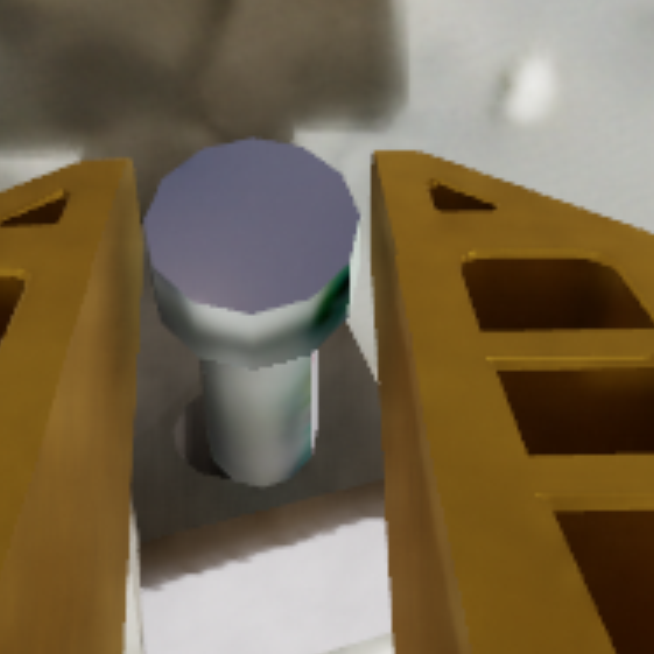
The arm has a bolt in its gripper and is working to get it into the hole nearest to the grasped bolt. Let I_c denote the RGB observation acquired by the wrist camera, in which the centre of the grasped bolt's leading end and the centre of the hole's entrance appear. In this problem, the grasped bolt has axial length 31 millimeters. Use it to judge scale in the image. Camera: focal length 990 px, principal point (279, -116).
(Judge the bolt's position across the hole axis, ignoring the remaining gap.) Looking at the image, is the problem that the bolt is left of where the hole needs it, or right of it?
It's right of it.

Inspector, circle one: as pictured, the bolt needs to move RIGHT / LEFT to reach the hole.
Left

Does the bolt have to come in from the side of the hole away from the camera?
No

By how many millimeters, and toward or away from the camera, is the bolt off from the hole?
5.6 mm toward the camera.

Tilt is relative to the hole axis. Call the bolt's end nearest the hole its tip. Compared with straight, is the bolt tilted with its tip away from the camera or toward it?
It's tilted with its tip away from the camera.

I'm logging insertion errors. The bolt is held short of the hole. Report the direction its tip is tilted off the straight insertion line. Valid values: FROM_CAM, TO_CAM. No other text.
FROM_CAM

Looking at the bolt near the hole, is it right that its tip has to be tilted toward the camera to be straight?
Yes
